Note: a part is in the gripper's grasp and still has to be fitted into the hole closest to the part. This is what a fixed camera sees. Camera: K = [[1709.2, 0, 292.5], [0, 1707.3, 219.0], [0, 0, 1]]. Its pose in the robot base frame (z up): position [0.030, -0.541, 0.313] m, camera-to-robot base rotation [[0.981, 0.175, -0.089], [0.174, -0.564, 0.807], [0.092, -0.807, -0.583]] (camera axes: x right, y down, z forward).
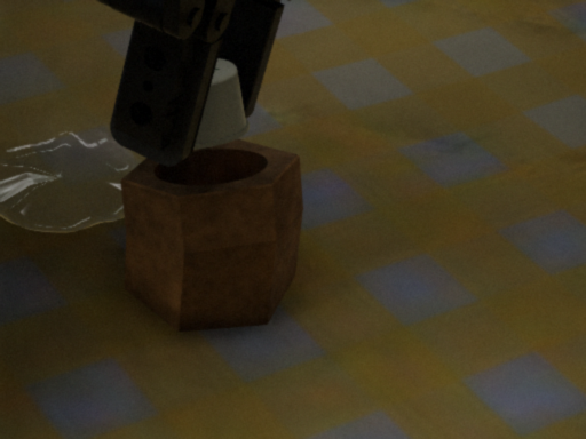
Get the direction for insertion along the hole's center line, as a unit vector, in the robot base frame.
[0.20, -0.24, -0.95]
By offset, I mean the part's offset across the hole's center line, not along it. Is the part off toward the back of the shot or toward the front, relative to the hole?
Toward the front
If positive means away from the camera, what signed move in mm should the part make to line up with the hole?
+16.7 mm
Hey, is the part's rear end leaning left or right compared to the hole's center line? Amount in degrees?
1° left
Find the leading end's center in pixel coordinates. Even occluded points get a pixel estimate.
x=192, y=133
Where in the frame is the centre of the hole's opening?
x=210, y=166
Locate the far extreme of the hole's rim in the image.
x=208, y=149
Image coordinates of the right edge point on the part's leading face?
x=249, y=127
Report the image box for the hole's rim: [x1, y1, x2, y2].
[154, 149, 267, 185]
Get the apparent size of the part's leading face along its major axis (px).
115
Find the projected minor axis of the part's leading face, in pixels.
32
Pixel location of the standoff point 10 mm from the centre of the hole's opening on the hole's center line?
x=207, y=133
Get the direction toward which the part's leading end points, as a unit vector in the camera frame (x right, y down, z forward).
[0.09, 0.94, 0.33]
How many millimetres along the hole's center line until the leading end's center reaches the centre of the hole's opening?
15.4 mm
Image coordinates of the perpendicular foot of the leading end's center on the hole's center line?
x=206, y=114
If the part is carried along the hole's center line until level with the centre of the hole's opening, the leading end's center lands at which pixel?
x=197, y=186
